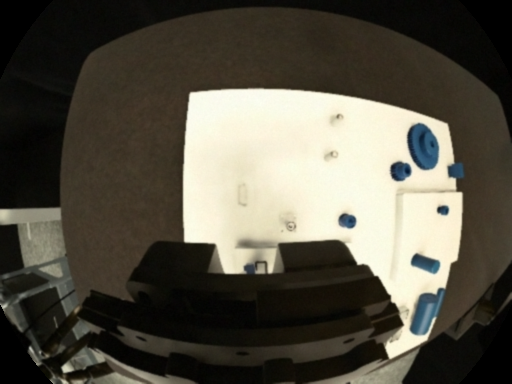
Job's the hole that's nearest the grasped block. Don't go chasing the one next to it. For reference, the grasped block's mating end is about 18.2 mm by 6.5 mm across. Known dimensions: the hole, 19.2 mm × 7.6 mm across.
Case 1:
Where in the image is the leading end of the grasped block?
(251, 272)
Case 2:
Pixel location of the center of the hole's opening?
(261, 272)
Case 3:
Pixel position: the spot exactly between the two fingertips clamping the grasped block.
(250, 274)
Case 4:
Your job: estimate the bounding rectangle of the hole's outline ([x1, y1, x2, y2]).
[257, 263, 265, 281]
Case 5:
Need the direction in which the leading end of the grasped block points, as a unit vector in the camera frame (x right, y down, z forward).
[-0.03, 0.09, 1.00]
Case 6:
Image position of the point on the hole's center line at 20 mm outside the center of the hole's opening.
(262, 281)
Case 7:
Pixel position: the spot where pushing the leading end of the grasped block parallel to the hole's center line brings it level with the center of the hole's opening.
(251, 270)
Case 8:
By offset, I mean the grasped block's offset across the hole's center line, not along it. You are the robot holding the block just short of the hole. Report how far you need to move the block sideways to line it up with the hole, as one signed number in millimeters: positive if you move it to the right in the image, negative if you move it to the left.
+9 mm
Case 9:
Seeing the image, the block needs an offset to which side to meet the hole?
The right
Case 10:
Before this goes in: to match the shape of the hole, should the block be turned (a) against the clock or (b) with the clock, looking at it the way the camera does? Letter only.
b
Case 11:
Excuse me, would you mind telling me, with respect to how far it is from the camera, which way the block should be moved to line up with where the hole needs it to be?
Farther from the camera
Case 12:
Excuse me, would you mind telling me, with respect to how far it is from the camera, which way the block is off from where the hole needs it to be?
Too near the camera
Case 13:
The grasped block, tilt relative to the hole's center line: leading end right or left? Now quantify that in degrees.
Hard to tell from this view: probably between 13° left and 20° right. I'd look again from closer, or from another side.
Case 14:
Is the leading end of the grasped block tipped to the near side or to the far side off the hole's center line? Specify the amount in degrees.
Unclear from this view: somewhere between 6° to the near side and 27° to the far side. A closer look or another angle would help.
